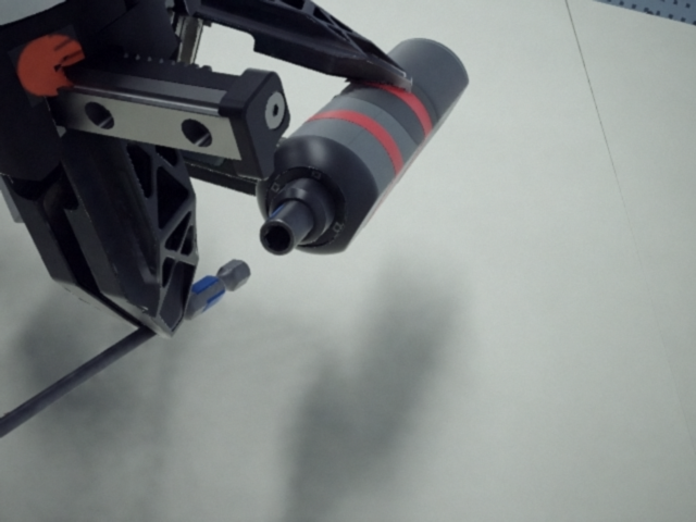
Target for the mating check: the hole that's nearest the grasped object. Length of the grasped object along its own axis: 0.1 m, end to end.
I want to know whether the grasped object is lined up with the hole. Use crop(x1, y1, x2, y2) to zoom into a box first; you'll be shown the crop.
crop(150, 180, 310, 340)
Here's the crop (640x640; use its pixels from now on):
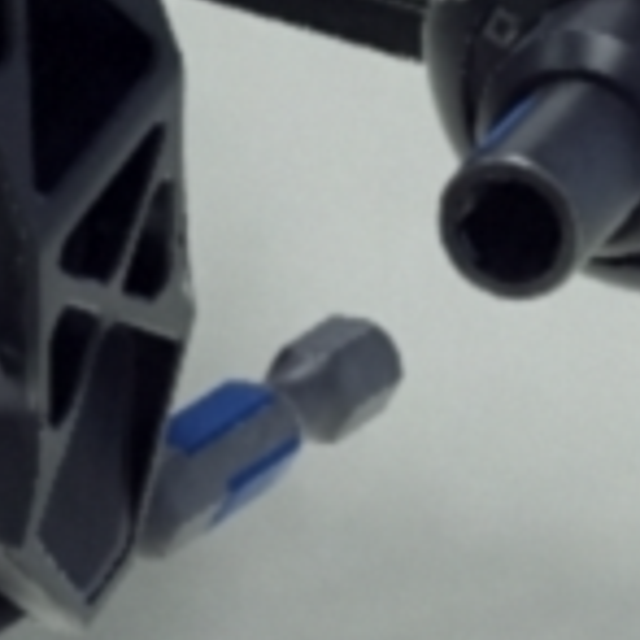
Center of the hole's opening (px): [508, 230]
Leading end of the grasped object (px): [367, 356]
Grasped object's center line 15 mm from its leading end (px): [234, 444]
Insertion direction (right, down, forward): [0.28, -0.37, 0.89]
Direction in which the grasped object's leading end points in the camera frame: [0.48, -0.36, 0.80]
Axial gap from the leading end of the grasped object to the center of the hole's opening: 0.008 m
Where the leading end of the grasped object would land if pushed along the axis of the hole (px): [407, 314]
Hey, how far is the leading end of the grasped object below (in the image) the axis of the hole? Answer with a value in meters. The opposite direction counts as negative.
0.007
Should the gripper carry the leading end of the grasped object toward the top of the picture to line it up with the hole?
Yes
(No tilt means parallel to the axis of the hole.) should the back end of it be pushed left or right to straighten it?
right
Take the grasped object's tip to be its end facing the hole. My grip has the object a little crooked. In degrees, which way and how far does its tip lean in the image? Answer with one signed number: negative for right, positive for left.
-12.9°
